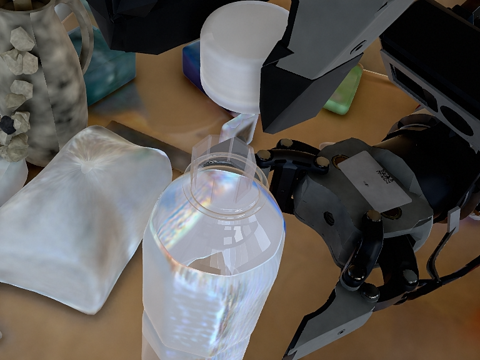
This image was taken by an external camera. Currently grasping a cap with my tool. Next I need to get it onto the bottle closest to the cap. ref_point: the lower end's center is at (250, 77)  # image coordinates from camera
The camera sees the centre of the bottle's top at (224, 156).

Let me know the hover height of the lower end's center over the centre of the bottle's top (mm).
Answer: 38.1
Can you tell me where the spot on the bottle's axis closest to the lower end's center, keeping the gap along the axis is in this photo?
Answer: (239, 69)
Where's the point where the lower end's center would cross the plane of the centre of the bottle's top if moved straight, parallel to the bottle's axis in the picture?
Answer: (233, 163)
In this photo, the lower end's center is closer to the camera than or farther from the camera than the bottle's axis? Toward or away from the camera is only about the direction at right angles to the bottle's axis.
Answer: closer
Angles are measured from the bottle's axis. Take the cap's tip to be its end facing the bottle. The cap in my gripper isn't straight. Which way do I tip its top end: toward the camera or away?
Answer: Away from the camera.
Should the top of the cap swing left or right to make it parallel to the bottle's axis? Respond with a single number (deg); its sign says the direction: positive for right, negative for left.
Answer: 5
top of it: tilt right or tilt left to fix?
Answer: right
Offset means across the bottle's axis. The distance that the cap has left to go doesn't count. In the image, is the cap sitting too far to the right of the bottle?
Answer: Yes
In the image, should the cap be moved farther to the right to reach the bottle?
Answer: No
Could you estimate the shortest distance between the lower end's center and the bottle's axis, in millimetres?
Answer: 4.7
